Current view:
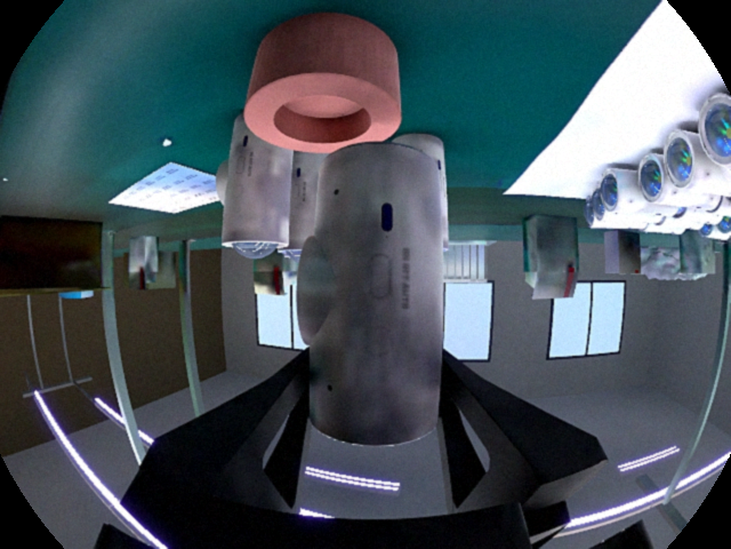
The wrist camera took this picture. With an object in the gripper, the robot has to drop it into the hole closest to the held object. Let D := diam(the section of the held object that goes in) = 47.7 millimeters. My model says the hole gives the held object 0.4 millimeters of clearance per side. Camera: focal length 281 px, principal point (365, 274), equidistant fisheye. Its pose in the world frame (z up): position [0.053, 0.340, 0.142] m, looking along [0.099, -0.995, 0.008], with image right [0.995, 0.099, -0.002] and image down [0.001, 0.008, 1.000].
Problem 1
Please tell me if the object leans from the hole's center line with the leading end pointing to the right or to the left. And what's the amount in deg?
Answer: right, 2°
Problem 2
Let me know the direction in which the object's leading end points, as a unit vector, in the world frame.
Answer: [0.03, -0.12, -0.99]
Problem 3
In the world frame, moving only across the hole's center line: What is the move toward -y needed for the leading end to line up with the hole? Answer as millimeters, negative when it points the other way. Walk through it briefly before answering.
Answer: Move to the right ≈ -25.8 mm, along [1.00, 0.03, 0.00]
Move further from the camera ≈ 18.8 mm, along [0.03, -1.00, 0.00]
y: -25.8 × 0.03 + 18.8 × -1.0 = -19.6 mm
So: 19.6
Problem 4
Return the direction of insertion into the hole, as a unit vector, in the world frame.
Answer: [0.00, 0.00, -1.00]
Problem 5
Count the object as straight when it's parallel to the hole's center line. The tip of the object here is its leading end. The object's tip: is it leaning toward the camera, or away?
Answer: away
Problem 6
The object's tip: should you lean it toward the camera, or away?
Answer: toward
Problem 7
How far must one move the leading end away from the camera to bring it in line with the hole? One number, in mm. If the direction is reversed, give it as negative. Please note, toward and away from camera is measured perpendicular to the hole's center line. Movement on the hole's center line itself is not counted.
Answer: 18.8
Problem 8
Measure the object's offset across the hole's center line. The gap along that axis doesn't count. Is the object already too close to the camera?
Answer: Yes
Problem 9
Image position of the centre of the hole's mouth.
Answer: (322, 122)
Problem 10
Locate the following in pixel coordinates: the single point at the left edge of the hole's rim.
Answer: (274, 124)
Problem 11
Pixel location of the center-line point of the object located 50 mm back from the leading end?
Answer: (377, 298)
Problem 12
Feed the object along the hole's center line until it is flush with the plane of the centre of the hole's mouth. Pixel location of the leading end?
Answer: (378, 103)
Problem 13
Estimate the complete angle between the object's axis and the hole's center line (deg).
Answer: 7°
